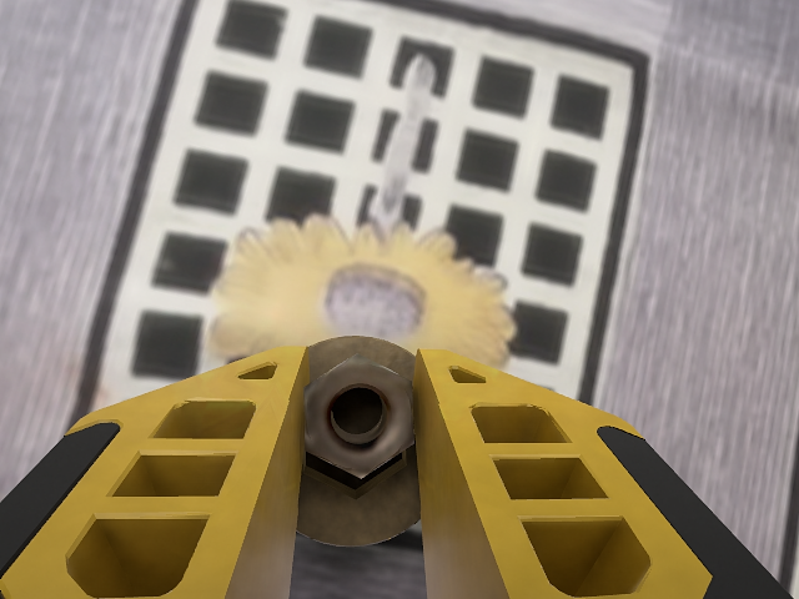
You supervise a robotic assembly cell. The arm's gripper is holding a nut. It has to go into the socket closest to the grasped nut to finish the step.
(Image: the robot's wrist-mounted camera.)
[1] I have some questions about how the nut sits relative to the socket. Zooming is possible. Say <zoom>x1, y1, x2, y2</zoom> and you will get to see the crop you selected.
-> <zoom>240, 220, 520, 500</zoom>
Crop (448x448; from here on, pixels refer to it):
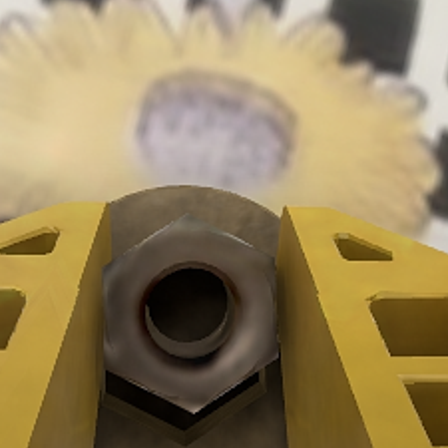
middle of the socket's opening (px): (182, 351)
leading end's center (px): (188, 302)
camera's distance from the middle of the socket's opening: 11.1 cm
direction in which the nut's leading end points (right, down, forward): [-0.10, 0.10, 0.99]
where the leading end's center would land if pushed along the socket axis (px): (187, 301)
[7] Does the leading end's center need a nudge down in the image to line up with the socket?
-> yes
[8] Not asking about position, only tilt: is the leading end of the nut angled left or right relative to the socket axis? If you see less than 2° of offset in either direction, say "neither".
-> neither
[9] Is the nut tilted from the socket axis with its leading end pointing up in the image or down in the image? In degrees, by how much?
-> 0°
